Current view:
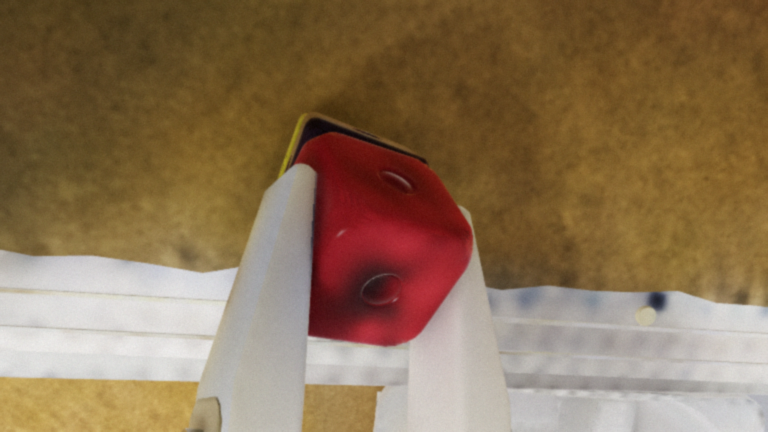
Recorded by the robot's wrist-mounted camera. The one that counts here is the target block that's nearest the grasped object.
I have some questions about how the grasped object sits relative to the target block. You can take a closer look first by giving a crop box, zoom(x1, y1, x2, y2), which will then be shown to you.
zoom(260, 0, 550, 290)
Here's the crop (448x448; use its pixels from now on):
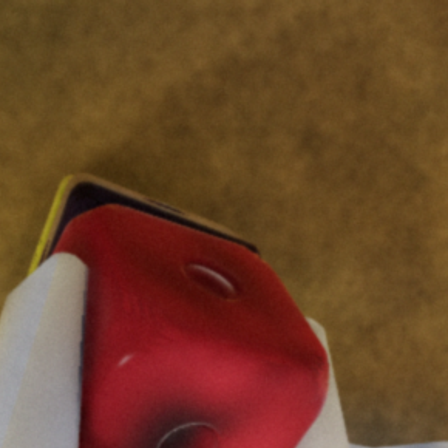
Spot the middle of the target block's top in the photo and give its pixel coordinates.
[138, 313]
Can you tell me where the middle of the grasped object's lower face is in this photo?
[131, 305]
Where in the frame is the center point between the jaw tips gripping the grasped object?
[171, 305]
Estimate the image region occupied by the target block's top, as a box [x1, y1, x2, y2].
[10, 183, 265, 433]
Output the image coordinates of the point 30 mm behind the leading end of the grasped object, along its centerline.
[183, 435]
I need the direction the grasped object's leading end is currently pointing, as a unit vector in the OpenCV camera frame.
[-0.28, -0.59, 0.75]
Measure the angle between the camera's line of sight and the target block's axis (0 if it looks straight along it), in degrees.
11.6 degrees
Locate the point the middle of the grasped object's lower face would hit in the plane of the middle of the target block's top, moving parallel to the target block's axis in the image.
[126, 292]
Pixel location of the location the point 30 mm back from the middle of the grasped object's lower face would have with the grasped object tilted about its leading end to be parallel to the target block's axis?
[147, 348]
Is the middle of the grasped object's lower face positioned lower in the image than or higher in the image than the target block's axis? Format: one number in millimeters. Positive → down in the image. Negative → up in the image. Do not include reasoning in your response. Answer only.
-4
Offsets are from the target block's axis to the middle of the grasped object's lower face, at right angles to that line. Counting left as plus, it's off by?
2 mm
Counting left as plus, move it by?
-2 mm
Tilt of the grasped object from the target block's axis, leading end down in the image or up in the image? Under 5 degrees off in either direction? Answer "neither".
Up
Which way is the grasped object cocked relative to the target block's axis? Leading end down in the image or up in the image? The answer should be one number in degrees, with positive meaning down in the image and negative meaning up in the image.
-24.9
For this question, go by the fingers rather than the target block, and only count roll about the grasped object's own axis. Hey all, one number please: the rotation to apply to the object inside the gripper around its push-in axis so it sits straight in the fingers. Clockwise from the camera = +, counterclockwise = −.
-1.6°
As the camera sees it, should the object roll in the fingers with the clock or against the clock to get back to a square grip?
against the clock
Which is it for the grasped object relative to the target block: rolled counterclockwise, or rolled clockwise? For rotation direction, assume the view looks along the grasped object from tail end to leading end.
Clockwise
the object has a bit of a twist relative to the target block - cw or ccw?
cw
